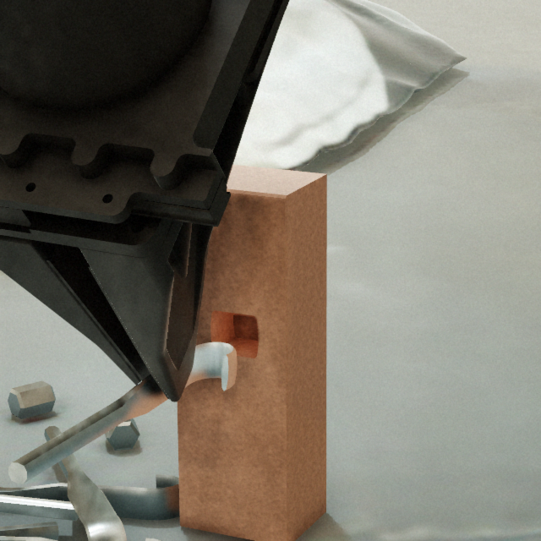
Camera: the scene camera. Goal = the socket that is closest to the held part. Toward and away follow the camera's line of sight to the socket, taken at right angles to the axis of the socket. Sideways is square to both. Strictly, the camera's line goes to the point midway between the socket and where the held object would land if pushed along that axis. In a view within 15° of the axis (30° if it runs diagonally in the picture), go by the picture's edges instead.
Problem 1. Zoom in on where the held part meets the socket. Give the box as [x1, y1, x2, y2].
[140, 280, 310, 450]
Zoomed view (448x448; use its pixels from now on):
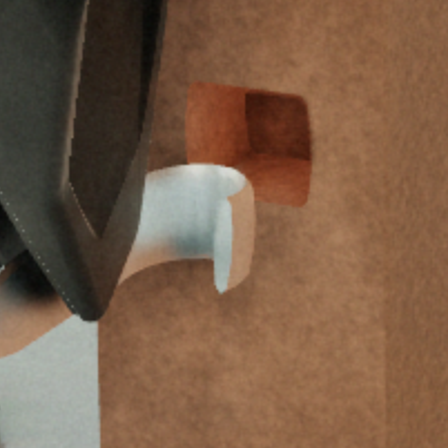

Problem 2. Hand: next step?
Turn the held part 3° anticlockwise, as seen from its tail end. Move the held part 0.0046 m toward the top of the picture and 0.0058 m nearer to the camera. Then guide it straight in.

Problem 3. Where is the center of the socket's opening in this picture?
(248, 144)

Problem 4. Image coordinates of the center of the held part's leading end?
(224, 211)

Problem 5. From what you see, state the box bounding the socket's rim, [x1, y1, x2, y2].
[184, 79, 311, 209]

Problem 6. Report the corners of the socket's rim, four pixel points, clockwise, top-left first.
(184, 79), (310, 96), (311, 209), (186, 190)

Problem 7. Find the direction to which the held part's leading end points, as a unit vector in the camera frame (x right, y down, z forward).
[0.43, -0.23, 0.87]

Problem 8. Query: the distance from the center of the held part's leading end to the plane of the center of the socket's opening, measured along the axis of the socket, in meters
0.0021 m

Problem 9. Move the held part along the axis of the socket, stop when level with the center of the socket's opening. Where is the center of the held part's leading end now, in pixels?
(233, 205)

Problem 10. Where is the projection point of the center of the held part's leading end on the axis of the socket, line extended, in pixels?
(239, 149)
